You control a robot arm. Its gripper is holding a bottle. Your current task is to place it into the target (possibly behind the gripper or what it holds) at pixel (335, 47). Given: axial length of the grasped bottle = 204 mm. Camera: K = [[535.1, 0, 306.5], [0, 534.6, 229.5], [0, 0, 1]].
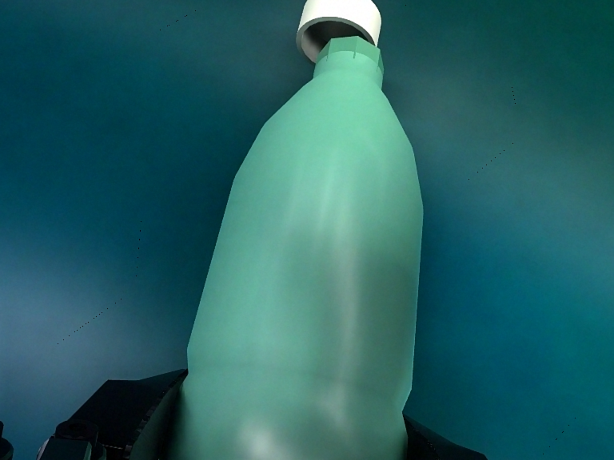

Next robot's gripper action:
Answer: Tilt the bottle's rear end 7° away from the viewer, pivoting on its leading end. Move the bottle 6.7 mm to the left. Then slide it straight in.
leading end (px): (350, 62)
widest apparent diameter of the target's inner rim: 70 px
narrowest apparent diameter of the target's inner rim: 48 px
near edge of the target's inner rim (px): (340, 21)
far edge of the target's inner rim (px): (331, 69)
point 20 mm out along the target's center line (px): (325, 90)
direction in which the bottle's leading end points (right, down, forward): [0.16, -0.86, 0.48]
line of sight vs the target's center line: 49°
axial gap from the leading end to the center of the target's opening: 5.5 mm
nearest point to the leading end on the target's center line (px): (333, 58)
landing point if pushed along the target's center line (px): (353, 50)
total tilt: 7°
